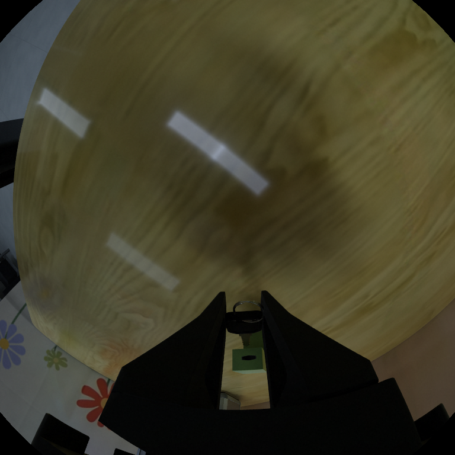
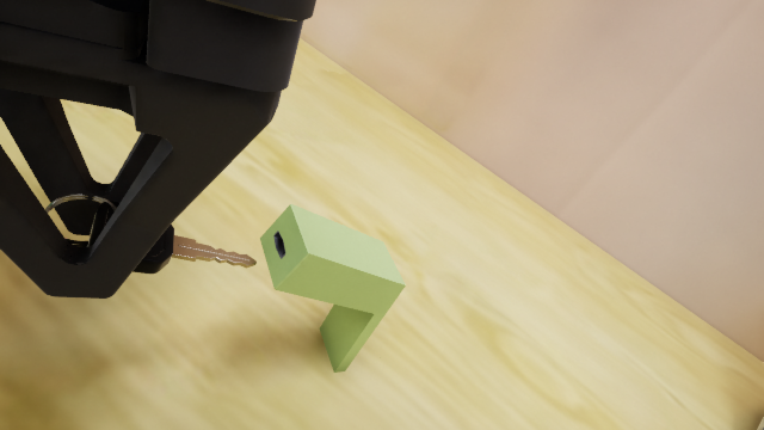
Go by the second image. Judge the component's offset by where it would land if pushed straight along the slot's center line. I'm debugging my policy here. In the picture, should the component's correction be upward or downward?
Upward
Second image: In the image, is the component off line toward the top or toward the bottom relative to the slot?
Toward the bottom
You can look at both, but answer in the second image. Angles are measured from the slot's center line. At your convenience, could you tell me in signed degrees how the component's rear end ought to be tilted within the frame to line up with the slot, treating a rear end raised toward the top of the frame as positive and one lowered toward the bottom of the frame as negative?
+4.2°
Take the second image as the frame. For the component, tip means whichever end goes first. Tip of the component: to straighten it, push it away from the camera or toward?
Away
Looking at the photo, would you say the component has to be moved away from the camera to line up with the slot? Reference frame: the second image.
No
